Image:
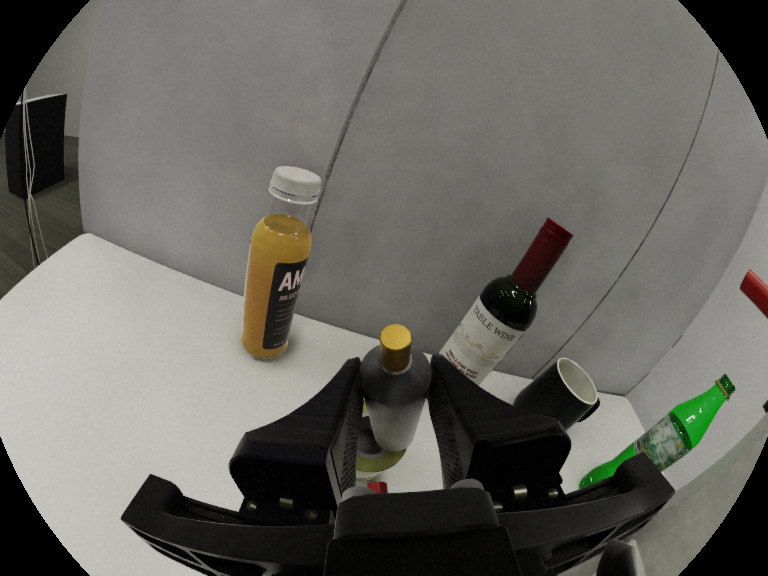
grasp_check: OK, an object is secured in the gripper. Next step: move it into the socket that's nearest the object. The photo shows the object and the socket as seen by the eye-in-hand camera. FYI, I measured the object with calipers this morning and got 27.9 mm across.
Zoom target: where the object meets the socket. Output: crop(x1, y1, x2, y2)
crop(280, 300, 500, 520)
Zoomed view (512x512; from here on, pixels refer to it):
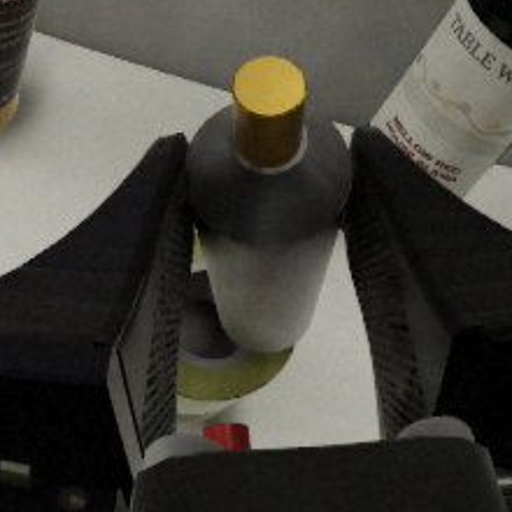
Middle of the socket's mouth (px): (211, 313)
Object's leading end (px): (266, 308)
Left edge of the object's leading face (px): (218, 309)
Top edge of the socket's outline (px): (212, 269)
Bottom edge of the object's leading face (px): (266, 353)
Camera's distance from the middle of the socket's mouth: 20.6 cm
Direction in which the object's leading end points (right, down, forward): [0.03, 0.68, 0.73]
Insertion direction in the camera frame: [-0.18, 0.67, 0.72]
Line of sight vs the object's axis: 13.7°
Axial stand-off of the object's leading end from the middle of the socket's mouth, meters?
Unclear at this size: probably 0.000 to 0.018 m. A closer look would settle it.
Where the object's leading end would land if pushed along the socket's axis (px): (262, 312)
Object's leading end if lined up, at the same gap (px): (214, 310)
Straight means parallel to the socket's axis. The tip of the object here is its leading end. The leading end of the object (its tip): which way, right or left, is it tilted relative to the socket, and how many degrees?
Right, 12.2°
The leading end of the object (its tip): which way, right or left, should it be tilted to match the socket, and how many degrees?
Left, 12.2°
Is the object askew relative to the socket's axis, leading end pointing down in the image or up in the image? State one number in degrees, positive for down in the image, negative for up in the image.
+0.3
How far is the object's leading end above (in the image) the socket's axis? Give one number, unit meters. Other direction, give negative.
+0.001
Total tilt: 12.2°
